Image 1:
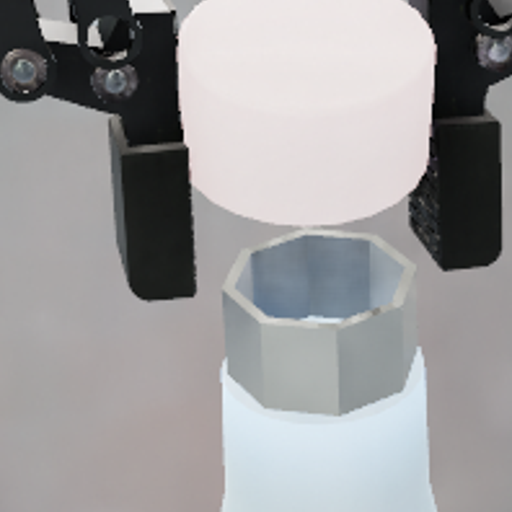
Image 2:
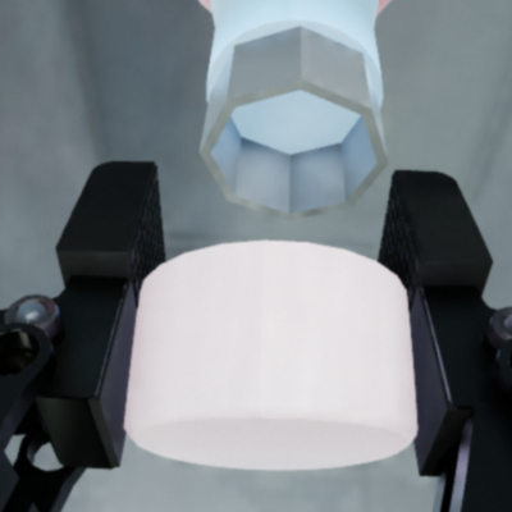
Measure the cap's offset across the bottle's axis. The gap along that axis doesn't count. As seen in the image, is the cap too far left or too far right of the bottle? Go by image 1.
Too far left
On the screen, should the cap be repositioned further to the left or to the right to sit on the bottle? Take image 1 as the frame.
It should be repositioned further to the right.
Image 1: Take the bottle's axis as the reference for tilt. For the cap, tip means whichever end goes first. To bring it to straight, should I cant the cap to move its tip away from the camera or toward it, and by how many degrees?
Tip toward the camera, 9°
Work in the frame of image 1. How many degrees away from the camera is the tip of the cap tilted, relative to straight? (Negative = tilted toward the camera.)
9°
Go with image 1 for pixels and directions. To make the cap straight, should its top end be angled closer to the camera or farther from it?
It should be angled farther from the camera.
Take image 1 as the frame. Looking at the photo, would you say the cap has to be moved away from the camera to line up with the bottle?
Yes
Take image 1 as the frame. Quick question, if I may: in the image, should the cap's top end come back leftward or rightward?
It should come back 3° leftward.
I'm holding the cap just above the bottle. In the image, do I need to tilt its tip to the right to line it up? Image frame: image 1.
Yes
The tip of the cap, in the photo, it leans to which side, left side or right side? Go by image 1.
left
